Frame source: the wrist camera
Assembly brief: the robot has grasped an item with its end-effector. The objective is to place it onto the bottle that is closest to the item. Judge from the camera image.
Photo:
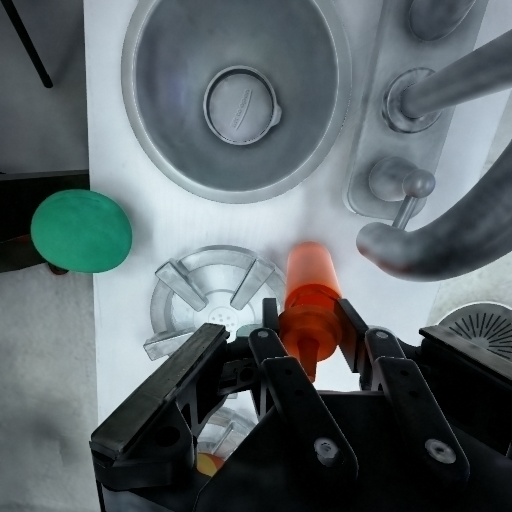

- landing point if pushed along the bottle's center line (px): [304, 314]
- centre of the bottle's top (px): [314, 313]
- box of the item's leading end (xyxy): [274, 303, 341, 349]
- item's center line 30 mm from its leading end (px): [312, 378]

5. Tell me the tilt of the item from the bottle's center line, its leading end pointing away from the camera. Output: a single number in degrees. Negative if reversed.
-15

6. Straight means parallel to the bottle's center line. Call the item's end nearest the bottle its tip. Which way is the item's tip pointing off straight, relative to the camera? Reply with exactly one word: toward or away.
toward
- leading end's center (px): [307, 327]

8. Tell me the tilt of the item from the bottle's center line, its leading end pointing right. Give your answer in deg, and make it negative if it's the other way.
4

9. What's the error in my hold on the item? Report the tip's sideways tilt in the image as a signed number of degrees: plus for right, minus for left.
4°
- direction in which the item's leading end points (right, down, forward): [0.07, -0.54, 0.84]
